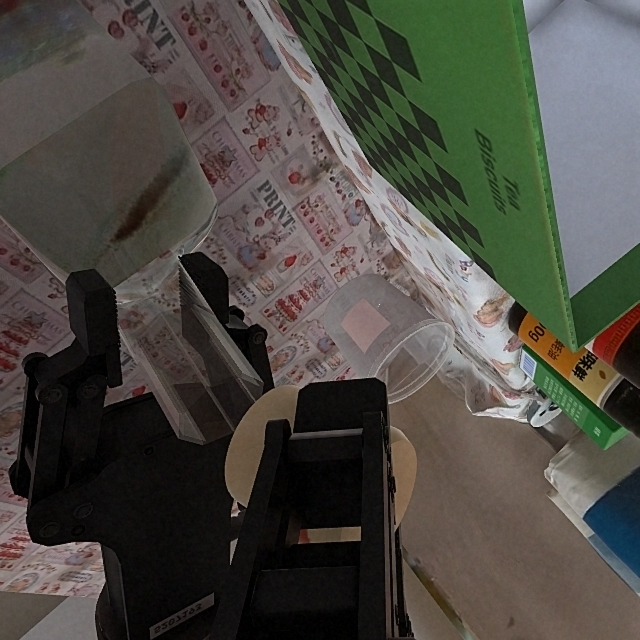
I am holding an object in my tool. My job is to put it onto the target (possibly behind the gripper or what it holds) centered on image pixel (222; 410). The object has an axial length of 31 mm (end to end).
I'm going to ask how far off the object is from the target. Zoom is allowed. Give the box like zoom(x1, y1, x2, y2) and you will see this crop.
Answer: zoom(100, 260, 380, 540)
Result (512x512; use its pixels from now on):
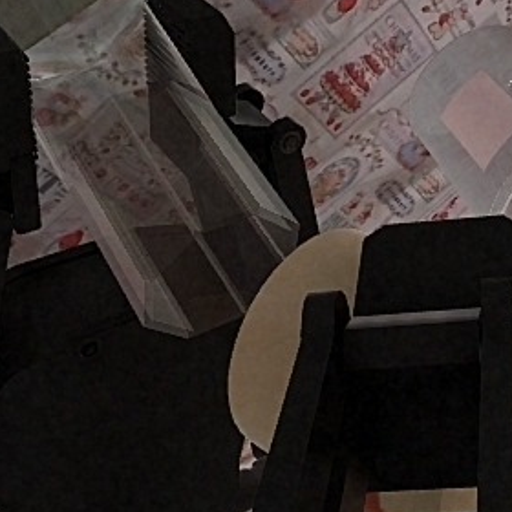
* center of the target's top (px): (223, 274)
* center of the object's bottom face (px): (314, 337)
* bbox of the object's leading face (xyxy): [228, 227, 388, 446]
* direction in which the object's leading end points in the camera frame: [-0.77, -0.27, 0.58]
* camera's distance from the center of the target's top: 14.7 cm
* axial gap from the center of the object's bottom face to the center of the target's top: 15.3 mm
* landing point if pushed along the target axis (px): (259, 256)
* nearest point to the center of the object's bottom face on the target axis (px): (277, 358)
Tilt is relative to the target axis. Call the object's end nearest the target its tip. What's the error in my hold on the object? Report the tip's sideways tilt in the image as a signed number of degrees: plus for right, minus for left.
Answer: -21°
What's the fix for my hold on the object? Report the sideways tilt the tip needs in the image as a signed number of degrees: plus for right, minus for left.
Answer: 21°
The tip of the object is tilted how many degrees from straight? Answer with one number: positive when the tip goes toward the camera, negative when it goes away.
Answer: -10°
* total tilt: 24°
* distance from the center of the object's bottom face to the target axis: 5.5 mm
